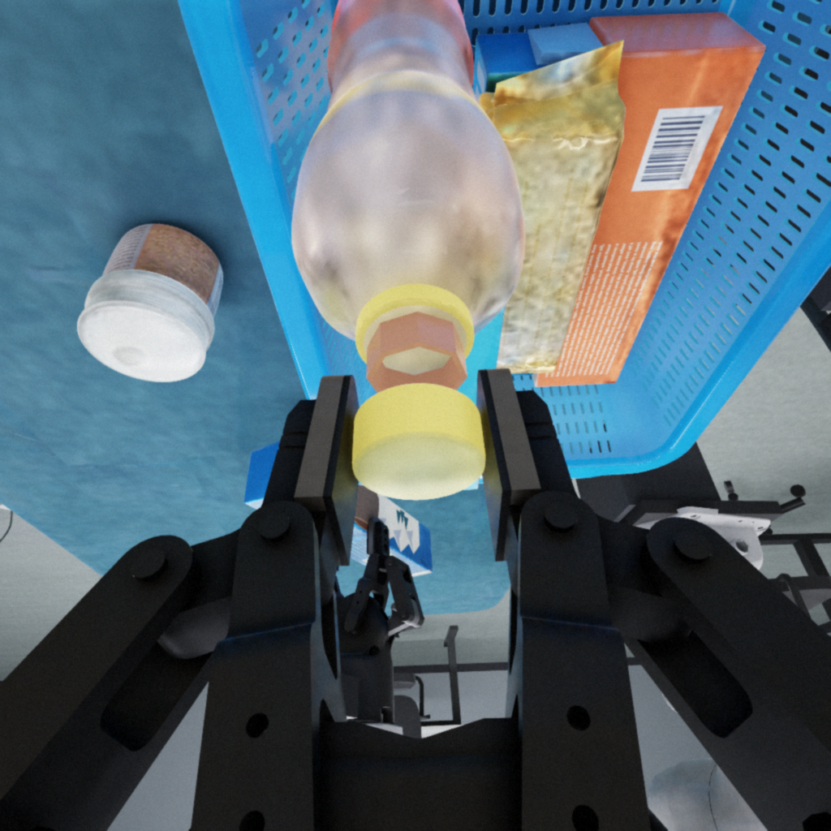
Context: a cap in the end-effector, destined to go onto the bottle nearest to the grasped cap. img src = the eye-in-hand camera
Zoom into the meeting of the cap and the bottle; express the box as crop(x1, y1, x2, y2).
crop(340, 300, 540, 500)
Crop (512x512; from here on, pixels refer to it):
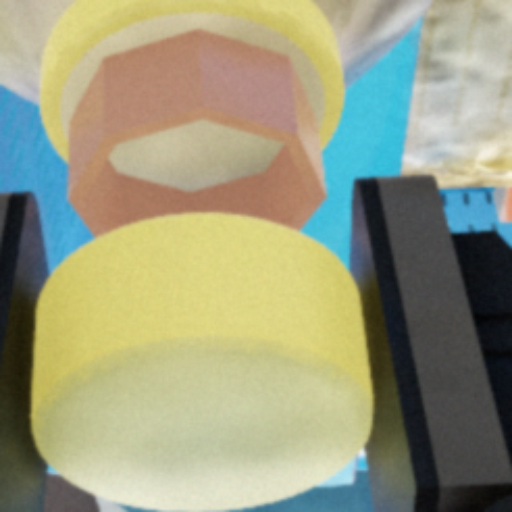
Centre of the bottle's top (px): (197, 198)
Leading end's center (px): (197, 308)
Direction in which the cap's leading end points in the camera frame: [-0.04, -0.81, 0.59]
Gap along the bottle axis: 10 mm
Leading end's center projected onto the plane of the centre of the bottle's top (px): (193, 223)
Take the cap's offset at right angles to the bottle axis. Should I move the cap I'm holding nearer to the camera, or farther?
I should move it nearer.
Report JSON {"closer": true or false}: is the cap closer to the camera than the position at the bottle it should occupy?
{"closer": false}
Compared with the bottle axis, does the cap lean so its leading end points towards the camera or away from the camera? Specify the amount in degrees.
0°
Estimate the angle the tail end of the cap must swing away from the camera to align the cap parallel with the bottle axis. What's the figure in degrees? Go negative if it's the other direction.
0
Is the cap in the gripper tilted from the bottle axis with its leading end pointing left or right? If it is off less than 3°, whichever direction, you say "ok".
ok
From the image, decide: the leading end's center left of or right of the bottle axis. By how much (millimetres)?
0 mm
